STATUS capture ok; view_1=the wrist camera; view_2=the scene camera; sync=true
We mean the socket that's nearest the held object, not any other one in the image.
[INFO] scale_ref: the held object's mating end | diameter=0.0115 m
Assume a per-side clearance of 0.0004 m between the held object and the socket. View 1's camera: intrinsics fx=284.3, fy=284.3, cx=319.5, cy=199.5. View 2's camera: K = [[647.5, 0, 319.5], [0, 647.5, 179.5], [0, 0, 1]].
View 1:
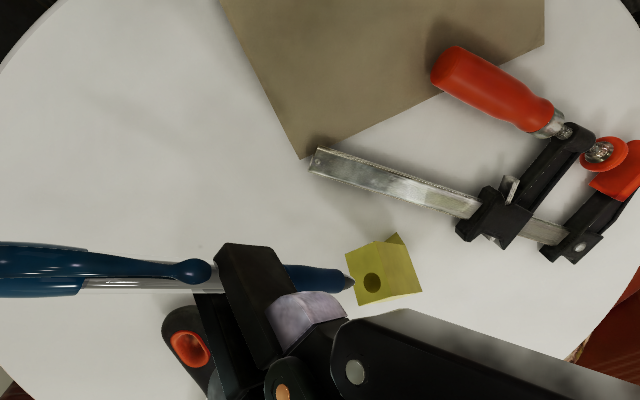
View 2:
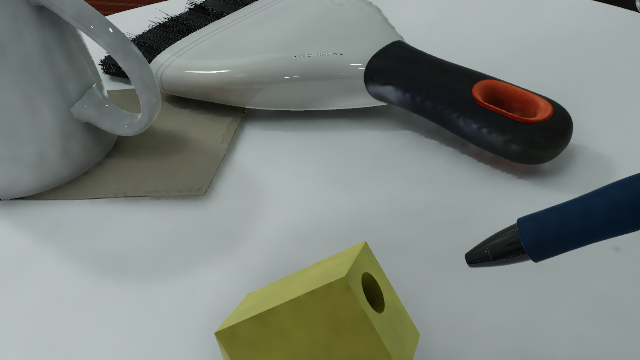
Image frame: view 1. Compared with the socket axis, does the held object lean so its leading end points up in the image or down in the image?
Down

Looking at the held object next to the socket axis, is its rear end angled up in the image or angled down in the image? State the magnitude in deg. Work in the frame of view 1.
Up, 3 deg

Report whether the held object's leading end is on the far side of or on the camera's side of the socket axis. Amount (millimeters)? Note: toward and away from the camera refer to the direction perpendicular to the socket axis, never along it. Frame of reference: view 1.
Camera's side, 6 mm

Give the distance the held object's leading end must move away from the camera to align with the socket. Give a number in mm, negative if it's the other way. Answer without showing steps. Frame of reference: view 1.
6

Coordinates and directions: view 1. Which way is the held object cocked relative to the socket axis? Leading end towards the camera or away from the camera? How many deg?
Away, 3 deg

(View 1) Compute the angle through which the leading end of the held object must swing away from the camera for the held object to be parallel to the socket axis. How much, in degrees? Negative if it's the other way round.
-3

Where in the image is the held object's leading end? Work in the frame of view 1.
(352, 281)

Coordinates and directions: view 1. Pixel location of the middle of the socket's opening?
(371, 282)

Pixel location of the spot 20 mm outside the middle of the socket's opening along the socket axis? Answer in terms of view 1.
(353, 283)

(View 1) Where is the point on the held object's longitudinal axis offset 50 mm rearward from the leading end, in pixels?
(285, 278)

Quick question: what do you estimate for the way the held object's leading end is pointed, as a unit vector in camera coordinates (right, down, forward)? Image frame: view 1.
[0.61, 0.24, 0.76]

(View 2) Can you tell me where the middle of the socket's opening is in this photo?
(373, 292)

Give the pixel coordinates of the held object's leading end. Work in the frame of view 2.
(467, 260)

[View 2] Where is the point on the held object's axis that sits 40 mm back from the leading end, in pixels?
(630, 204)

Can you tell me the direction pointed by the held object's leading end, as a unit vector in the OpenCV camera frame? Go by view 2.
[-0.81, 0.37, 0.45]

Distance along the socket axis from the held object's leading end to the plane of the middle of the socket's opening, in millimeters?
30 mm

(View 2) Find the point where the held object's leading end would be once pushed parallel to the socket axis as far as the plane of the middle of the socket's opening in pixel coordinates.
(368, 301)

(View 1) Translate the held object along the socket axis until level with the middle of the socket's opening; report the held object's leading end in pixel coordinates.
(380, 280)
